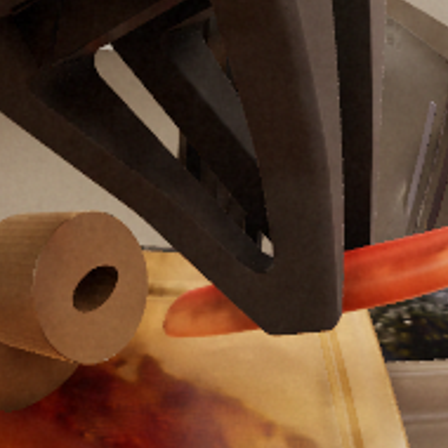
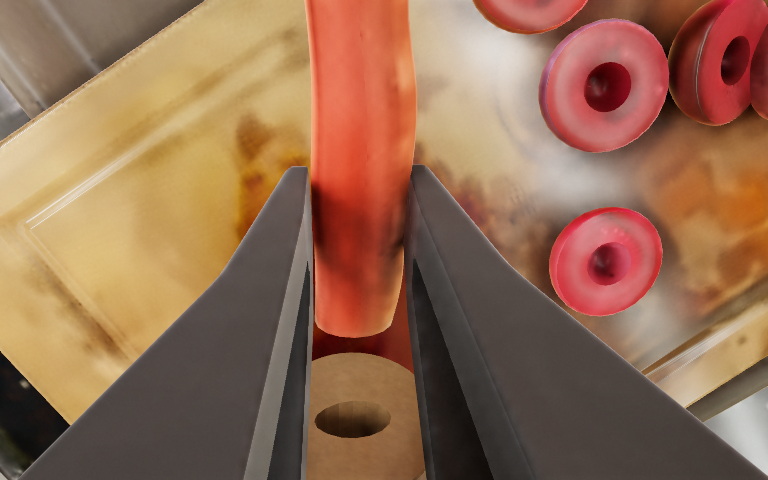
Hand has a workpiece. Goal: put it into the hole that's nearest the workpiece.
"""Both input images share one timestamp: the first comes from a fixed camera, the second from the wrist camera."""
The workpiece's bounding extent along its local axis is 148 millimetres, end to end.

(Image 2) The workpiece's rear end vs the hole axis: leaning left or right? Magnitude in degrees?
0.0 degrees
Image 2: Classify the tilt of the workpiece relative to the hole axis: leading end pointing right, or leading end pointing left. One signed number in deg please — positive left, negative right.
0.0
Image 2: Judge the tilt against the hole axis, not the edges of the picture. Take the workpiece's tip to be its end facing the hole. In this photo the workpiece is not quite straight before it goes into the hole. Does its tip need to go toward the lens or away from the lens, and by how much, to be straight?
Toward the lens, 13.5°
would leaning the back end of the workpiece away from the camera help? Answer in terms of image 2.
yes
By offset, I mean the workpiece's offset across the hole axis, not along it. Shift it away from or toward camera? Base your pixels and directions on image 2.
Toward
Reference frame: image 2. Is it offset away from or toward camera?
Away
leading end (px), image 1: [179, 315]
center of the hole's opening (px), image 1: [96, 288]
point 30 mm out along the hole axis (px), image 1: [188, 296]
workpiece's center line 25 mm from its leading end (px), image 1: [267, 298]
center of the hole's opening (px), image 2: [353, 418]
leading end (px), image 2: [356, 323]
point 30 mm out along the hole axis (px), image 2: [356, 328]
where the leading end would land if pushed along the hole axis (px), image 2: [354, 400]
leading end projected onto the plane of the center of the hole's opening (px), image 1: [101, 306]
